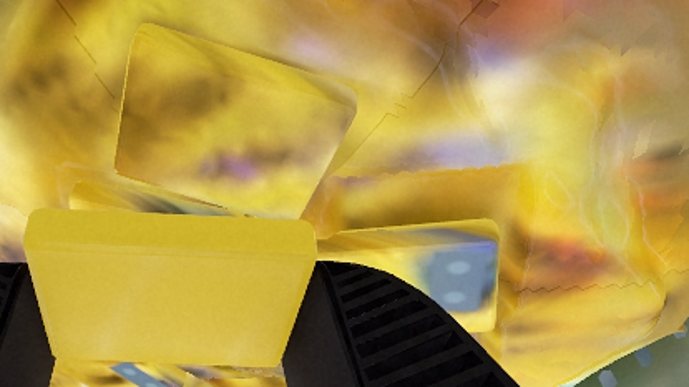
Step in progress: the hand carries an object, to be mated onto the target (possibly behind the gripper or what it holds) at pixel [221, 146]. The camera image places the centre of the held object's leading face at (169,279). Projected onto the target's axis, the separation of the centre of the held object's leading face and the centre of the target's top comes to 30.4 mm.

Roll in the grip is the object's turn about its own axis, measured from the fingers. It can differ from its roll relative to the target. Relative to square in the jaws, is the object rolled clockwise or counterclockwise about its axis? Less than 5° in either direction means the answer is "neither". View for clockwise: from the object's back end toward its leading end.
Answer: neither
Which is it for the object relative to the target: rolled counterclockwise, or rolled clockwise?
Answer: counterclockwise
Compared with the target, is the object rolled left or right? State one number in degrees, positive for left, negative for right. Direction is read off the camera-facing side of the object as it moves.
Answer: 9
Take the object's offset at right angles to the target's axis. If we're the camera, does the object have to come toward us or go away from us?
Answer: toward us
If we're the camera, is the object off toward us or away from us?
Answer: away from us
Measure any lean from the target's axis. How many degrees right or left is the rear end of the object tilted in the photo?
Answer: 11° right.
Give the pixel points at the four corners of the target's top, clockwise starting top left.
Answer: (129,38), (361,110), (294,231), (110,175)
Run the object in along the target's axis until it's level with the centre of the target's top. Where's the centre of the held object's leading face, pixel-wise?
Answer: (205,155)
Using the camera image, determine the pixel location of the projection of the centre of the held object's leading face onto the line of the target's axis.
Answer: (187,272)
